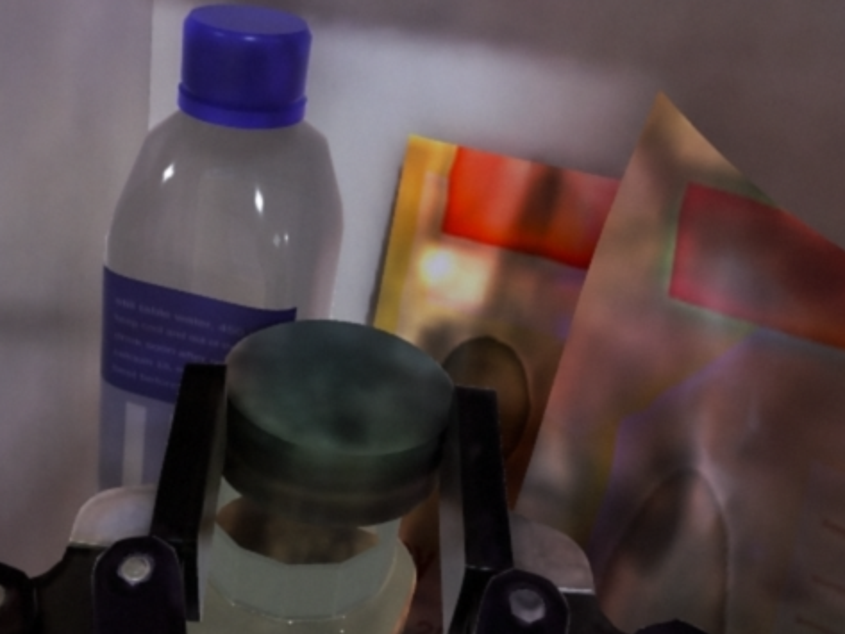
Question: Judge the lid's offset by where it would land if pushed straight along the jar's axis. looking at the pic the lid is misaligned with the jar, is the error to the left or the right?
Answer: to the right
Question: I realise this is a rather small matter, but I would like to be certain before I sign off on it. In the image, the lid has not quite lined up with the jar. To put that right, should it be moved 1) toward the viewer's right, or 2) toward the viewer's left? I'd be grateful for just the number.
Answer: 2
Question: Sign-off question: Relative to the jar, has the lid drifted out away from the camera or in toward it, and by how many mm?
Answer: Out away from the camera, 3.3 mm
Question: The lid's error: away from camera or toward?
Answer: Away from the camera.
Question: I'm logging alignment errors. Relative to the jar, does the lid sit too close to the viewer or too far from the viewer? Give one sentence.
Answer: It sits too far from the viewer.
